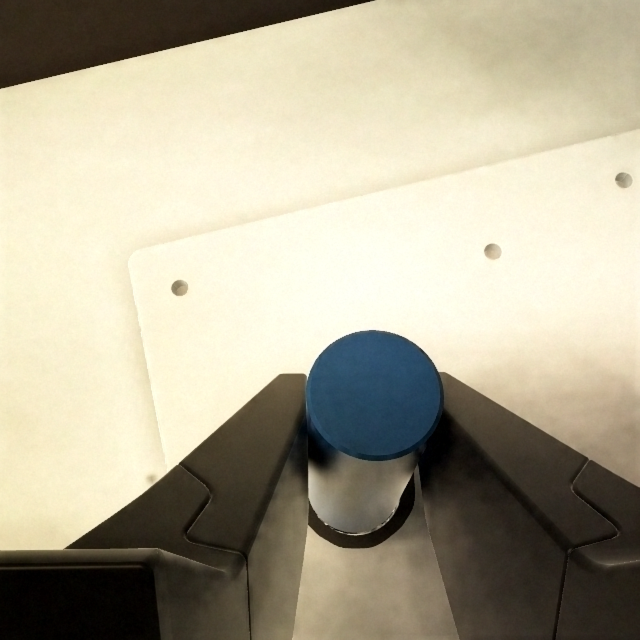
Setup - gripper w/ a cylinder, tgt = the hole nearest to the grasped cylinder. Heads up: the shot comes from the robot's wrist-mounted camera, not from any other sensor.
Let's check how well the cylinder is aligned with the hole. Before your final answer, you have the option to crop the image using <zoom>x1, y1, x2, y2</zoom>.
<zoom>220, 330, 470, 580</zoom>
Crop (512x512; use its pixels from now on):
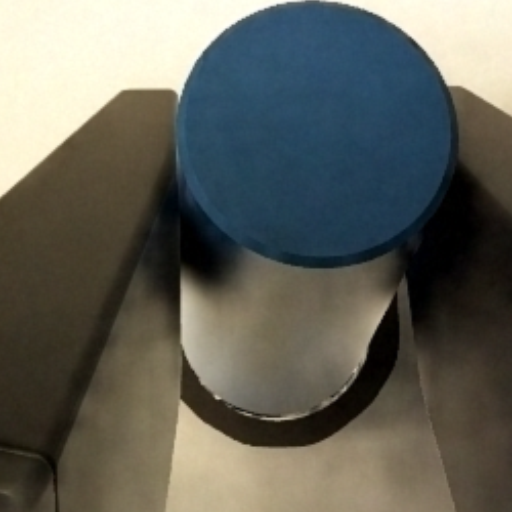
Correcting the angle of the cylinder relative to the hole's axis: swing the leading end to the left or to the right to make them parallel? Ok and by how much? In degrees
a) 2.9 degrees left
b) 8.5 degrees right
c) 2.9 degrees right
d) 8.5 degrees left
c
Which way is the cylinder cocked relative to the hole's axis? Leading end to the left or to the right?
left
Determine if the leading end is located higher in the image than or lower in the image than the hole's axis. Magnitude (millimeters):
0.1 mm lower
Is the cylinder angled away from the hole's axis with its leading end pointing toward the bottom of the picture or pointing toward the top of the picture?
down
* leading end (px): (272, 319)
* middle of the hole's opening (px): (275, 320)
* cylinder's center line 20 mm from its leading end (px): (287, 258)
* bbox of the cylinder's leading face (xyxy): [178, 227, 367, 415]
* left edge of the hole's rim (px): (178, 320)
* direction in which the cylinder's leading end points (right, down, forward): [-0.01, 0.42, 0.91]
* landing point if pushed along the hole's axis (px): (272, 321)
